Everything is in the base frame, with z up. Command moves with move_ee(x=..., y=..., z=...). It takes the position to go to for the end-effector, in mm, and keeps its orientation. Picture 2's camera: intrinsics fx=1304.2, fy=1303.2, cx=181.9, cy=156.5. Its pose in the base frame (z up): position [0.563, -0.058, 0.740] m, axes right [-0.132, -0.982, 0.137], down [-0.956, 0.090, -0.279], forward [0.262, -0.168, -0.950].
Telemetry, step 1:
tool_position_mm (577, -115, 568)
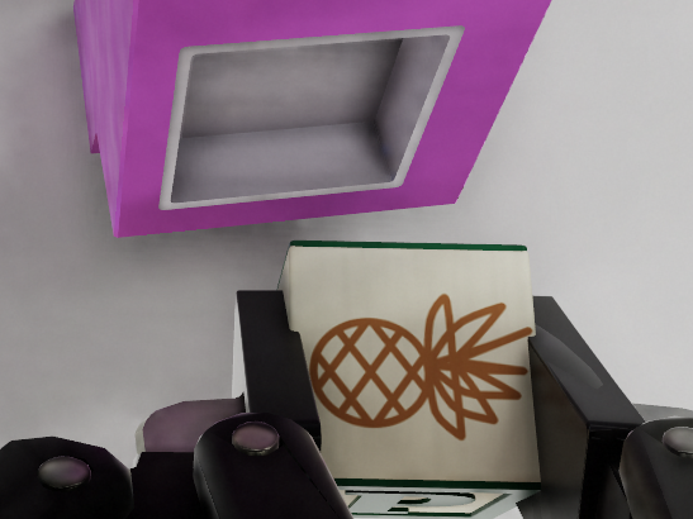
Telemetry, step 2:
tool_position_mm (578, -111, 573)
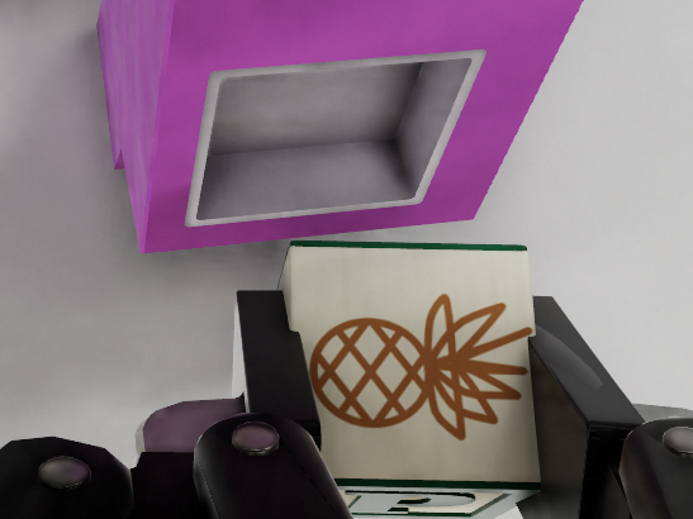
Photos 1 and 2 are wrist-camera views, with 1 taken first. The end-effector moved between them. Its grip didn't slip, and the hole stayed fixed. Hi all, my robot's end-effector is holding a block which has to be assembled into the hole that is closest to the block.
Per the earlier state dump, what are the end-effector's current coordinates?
(578, -111, 573)
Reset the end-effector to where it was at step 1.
move_ee(x=577, y=-115, z=568)
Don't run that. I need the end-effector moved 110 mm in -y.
move_ee(x=578, y=-221, z=573)
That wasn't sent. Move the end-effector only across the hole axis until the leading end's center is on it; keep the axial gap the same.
move_ee(x=579, y=-106, z=576)
